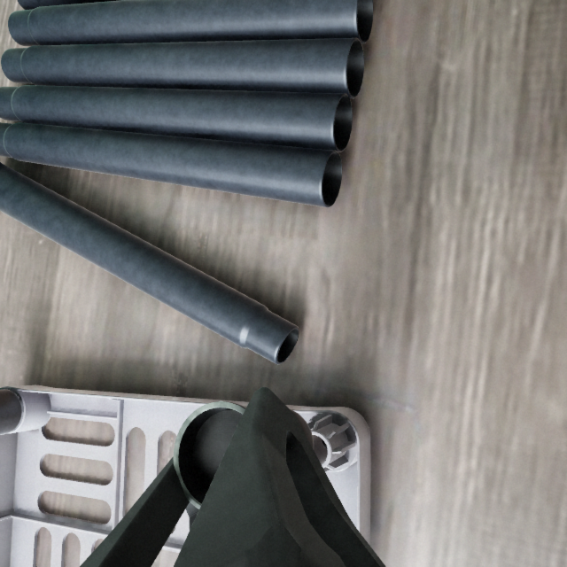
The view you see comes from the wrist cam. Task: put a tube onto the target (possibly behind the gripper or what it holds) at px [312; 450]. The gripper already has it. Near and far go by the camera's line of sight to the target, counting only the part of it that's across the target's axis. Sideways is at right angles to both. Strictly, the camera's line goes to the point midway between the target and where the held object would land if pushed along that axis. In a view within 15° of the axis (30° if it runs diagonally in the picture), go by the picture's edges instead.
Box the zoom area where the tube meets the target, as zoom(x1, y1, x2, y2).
zoom(190, 360, 360, 530)
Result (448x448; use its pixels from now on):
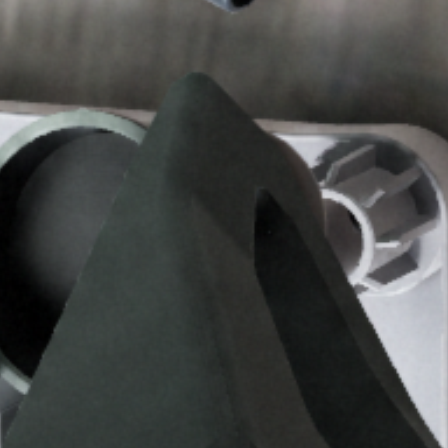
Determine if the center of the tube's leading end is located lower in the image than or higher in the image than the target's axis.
higher
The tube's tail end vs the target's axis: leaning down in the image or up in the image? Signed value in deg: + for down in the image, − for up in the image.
-5
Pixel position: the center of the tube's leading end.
(242, 220)
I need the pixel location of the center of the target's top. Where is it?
(323, 240)
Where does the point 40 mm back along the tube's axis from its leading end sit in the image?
(79, 259)
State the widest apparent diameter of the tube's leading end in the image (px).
196 px
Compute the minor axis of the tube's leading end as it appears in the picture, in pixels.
172 px
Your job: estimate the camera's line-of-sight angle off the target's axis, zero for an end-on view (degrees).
22°
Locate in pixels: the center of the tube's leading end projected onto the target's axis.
(241, 287)
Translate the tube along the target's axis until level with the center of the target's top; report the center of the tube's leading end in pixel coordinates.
(323, 182)
